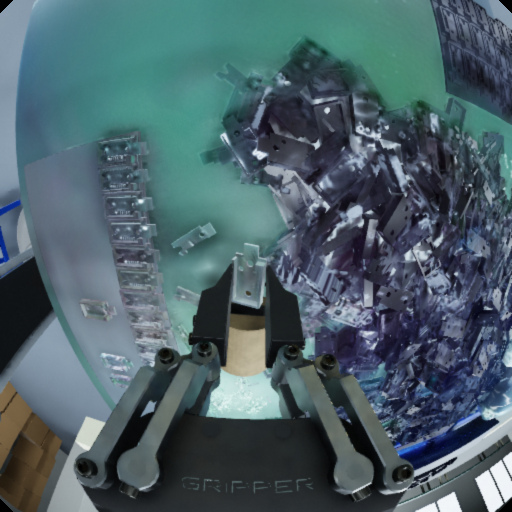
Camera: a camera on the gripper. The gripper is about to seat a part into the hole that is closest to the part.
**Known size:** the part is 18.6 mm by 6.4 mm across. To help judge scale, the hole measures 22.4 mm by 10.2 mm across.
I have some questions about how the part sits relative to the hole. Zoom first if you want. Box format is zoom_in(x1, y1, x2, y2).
zoom_in(190, 220, 310, 340)
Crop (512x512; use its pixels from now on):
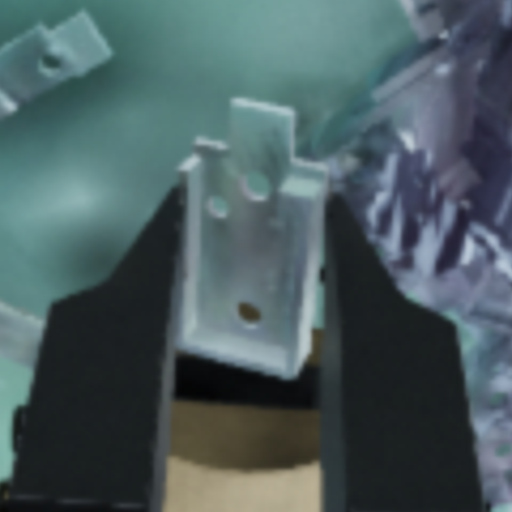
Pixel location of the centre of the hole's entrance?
(242, 382)
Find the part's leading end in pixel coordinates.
(241, 352)
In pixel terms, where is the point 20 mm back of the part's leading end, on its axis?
(248, 233)
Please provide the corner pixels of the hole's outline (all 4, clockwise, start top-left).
(169, 357), (315, 368), (318, 408), (163, 396)
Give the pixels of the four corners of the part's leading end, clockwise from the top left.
(191, 325), (309, 356), (295, 381), (173, 348)
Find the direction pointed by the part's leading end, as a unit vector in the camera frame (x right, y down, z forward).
[-0.07, 0.90, 0.43]
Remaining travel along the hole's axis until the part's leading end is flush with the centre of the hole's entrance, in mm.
6 mm
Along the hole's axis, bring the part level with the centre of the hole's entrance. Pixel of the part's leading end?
(238, 385)
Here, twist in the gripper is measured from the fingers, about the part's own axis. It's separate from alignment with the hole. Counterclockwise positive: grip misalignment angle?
-20°
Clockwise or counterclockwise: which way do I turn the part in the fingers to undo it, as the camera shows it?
counterclockwise
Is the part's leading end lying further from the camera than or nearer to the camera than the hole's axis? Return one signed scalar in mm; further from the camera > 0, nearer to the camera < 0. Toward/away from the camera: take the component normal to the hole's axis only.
-1
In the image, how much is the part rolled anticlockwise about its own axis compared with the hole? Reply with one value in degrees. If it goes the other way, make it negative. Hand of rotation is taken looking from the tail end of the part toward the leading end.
-19
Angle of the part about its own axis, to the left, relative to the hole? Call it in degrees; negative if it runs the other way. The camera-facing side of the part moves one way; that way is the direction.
19
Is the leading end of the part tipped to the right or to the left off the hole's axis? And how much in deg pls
1 degree right
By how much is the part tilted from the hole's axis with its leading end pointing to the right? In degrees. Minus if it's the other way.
1
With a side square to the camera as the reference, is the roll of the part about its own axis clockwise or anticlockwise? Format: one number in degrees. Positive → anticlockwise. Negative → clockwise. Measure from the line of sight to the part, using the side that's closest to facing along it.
-19
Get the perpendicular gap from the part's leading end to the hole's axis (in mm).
1
